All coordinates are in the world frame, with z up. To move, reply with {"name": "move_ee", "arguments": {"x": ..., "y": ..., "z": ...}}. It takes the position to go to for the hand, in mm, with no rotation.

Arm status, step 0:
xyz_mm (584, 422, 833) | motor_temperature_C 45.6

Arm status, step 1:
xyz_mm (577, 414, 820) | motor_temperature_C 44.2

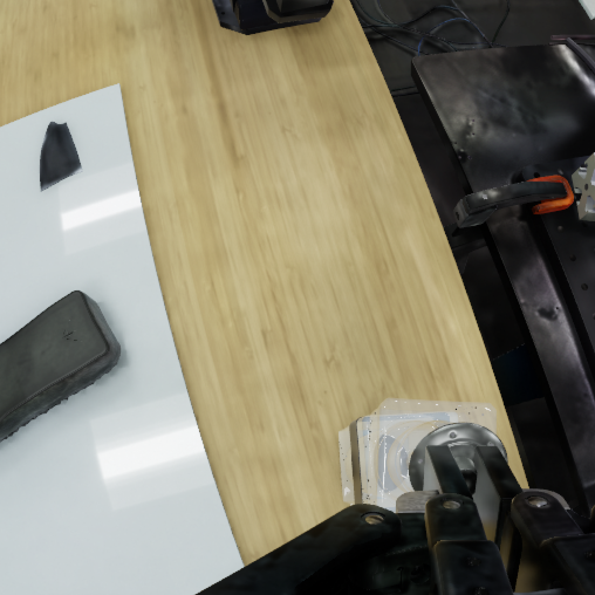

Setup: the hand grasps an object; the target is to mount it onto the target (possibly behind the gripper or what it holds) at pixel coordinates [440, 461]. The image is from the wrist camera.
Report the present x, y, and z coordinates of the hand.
(577, 414, 820)
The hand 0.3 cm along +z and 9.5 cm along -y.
{"name": "move_ee", "arguments": {"x": 577, "y": 319, "z": 823}}
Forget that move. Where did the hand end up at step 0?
(584, 422, 833)
